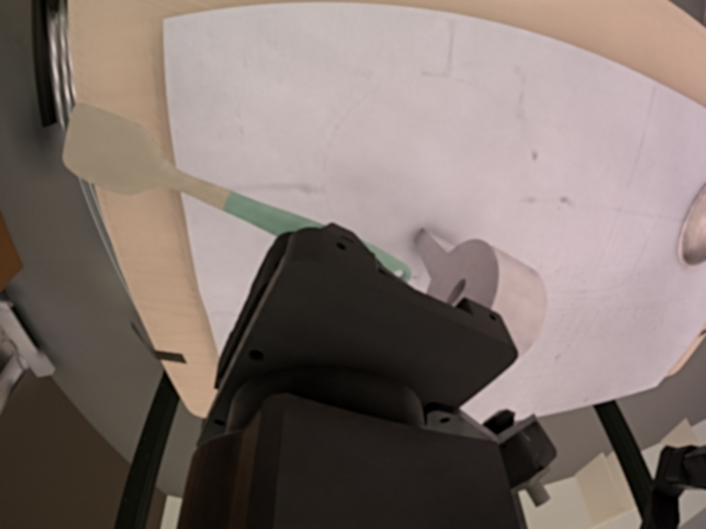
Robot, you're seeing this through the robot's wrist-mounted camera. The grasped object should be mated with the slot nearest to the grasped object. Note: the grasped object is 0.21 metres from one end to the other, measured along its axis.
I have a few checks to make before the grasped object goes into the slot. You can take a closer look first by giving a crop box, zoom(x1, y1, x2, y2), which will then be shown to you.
zoom(380, 230, 510, 360)
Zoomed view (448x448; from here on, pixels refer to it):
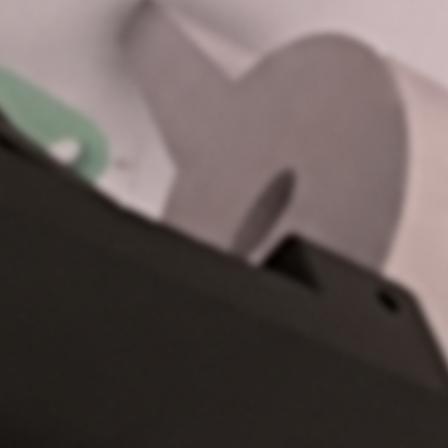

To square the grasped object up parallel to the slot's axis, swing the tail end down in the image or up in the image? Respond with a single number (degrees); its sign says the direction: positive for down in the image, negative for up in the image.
0.8

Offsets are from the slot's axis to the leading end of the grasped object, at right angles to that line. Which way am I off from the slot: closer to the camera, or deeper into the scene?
Deeper into the scene.

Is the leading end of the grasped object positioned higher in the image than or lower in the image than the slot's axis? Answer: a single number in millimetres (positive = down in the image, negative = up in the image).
3.0

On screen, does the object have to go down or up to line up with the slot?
Up

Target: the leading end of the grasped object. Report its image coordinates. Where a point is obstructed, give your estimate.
(104, 170)

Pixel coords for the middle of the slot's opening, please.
(262, 217)

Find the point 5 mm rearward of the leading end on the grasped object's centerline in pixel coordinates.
(79, 158)

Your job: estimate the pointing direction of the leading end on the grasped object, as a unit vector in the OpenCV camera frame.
[0.88, 0.37, 0.29]

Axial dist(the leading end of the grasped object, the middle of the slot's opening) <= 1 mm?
no

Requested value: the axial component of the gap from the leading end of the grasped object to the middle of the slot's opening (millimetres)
29.3 mm

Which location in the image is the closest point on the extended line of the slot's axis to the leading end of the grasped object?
(123, 157)

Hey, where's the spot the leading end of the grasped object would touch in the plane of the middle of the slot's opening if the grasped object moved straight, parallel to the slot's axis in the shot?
(242, 227)

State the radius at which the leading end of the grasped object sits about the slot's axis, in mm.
5.5 mm
